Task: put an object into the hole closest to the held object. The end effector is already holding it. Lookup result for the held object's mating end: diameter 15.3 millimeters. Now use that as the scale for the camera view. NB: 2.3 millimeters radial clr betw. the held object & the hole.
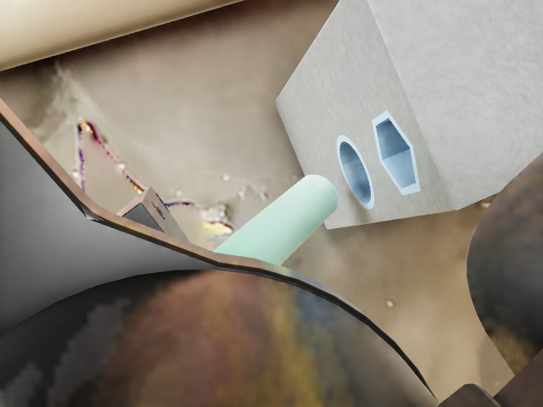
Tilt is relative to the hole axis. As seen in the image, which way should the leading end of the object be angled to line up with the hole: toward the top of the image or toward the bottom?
bottom

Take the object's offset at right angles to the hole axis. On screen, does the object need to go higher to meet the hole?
Yes

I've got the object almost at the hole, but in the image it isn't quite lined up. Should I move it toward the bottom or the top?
top

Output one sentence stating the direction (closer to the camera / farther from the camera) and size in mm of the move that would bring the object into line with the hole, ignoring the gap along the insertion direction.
Move it 5.7 mm closer to the camera.

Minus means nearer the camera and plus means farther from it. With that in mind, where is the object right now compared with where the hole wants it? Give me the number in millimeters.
+5.7 mm

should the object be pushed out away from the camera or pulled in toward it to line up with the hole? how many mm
pulled in toward the camera, 5.7 mm

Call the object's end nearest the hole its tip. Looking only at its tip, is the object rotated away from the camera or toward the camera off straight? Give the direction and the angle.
Away from the camera, 15°
